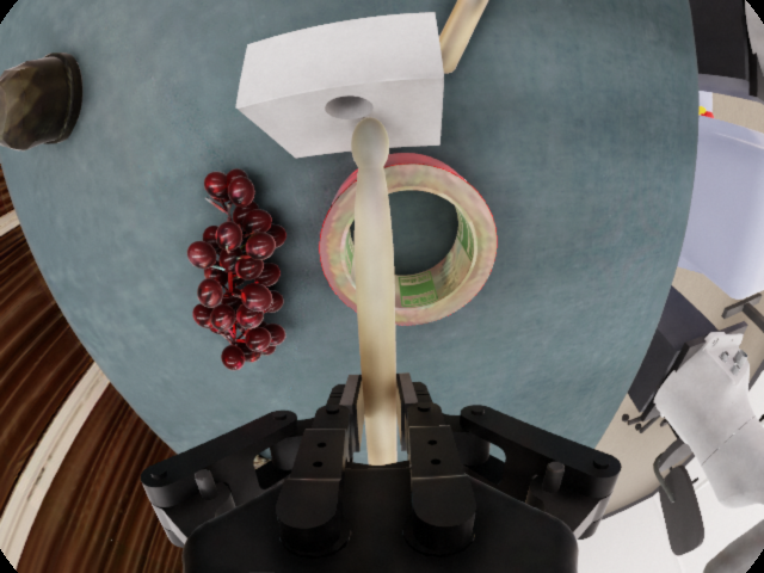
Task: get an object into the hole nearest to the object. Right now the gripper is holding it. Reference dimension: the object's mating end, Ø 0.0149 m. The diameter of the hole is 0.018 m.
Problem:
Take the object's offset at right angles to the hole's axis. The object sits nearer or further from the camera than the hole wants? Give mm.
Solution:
Further, 6.9 mm.
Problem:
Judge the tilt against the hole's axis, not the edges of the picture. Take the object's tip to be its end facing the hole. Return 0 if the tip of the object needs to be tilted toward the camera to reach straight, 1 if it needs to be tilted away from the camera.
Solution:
1
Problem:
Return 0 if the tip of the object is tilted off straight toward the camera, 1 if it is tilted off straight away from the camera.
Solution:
0
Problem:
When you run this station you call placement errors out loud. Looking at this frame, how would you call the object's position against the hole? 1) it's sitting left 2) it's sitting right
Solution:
2
